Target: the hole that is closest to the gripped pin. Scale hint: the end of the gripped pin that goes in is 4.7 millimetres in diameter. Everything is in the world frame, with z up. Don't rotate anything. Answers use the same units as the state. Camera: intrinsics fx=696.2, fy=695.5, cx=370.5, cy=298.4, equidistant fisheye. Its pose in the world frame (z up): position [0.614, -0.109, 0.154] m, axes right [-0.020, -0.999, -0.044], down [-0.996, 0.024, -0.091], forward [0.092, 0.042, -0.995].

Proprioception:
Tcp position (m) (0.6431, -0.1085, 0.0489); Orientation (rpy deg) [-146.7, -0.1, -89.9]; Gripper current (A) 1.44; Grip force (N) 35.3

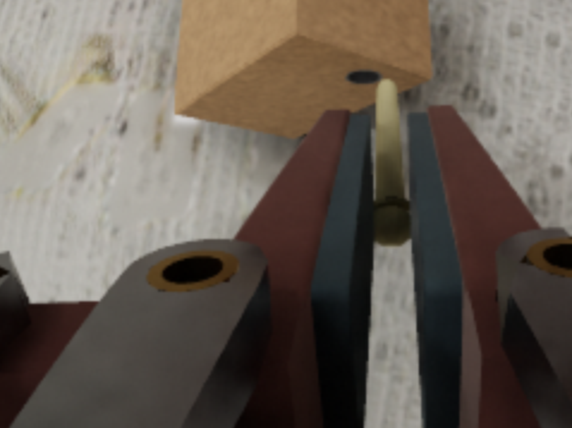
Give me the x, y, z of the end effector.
(0.6431, -0.1085, 0.0489)

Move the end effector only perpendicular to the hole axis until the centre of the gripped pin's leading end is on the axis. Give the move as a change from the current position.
(0.0000, 0.0042, -0.0059)
